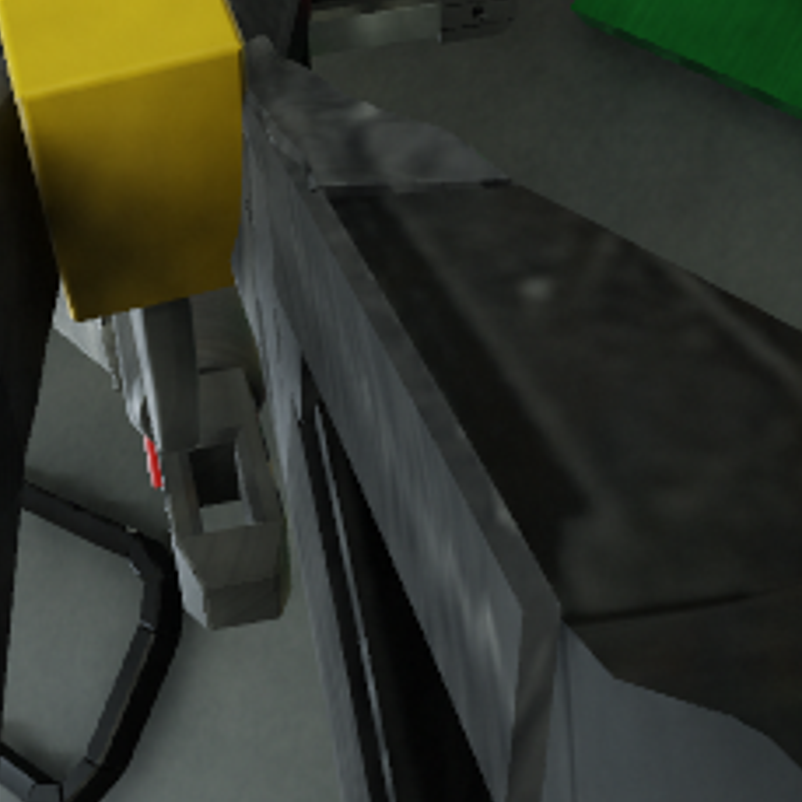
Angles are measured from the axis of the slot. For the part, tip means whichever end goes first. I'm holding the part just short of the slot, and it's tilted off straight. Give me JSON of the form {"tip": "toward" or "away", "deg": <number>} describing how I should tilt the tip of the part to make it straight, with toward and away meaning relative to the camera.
{"tip": "toward", "deg": 20}

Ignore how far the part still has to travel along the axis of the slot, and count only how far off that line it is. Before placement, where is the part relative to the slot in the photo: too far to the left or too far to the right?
It's too far to the left.

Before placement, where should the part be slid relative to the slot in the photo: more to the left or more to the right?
It should be slid more to the right.

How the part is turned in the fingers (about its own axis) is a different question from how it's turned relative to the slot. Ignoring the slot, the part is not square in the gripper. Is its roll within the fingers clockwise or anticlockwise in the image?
Anticlockwise

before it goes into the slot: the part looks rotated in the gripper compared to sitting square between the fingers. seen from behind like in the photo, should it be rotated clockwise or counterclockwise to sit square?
clockwise

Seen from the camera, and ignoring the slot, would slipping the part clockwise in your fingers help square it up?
Yes

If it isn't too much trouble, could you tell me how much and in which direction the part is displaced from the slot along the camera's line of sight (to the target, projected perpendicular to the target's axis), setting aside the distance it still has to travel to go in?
3 mm away from the camera
